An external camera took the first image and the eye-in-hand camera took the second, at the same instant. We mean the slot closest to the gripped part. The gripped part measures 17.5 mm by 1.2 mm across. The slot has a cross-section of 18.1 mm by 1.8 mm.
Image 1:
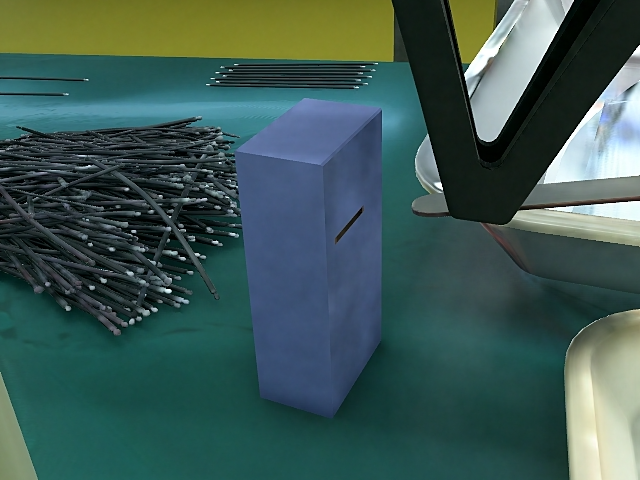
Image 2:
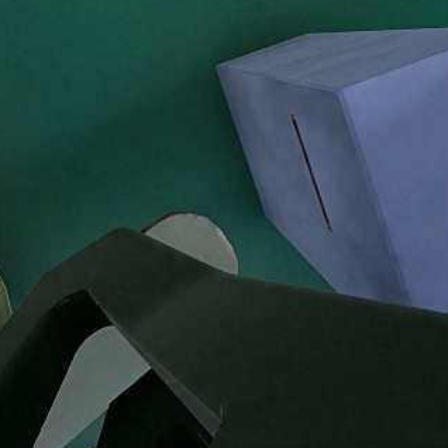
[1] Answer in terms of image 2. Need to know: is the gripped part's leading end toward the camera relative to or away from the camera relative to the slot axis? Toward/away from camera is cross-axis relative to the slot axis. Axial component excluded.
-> Toward
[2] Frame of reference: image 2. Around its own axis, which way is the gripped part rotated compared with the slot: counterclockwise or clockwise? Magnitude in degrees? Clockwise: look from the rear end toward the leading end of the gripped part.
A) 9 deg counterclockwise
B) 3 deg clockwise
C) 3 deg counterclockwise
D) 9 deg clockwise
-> D
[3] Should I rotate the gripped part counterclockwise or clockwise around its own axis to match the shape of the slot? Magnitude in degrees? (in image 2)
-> 9 deg counterclockwise
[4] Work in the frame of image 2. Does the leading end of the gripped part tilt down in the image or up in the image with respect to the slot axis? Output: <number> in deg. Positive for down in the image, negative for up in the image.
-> -18
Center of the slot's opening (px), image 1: x=349, y=224
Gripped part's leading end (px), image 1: x=411, y=206
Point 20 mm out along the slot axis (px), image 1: x=419, y=237
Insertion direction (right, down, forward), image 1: [-0.91, -0.18, 0.38]
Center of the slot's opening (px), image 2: x=311, y=172
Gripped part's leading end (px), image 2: x=224, y=235
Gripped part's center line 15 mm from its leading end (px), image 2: x=142, y=304
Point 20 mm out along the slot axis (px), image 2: x=194, y=216
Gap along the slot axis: 17.1 mm
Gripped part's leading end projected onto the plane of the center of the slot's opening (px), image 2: x=332, y=194
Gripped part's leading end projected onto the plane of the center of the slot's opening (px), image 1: x=351, y=196
